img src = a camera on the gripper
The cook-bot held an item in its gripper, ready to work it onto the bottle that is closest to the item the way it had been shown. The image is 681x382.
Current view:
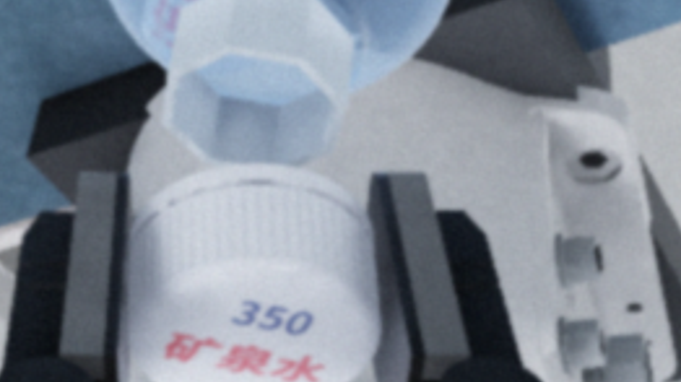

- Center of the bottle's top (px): (252, 114)
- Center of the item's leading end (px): (250, 244)
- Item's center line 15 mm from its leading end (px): (254, 334)
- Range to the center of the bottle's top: 20.1 cm
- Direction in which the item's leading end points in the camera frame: [0.00, -0.78, 0.63]
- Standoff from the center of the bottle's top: 21.7 mm
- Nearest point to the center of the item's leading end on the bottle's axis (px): (235, 233)
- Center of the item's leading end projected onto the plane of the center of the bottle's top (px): (266, 124)
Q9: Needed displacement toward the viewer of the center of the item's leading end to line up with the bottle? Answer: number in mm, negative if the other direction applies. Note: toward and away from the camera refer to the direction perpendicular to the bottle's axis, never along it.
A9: 1.8
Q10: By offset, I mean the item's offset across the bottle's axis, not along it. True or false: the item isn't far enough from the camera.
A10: False
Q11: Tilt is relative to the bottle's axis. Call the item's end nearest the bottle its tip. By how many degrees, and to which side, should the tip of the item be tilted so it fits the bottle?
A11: 8° to the right
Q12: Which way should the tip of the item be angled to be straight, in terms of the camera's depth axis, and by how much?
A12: Toward the camera, 3°
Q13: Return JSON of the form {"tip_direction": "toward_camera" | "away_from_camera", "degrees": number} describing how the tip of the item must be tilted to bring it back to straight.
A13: {"tip_direction": "toward_camera", "degrees": 3}
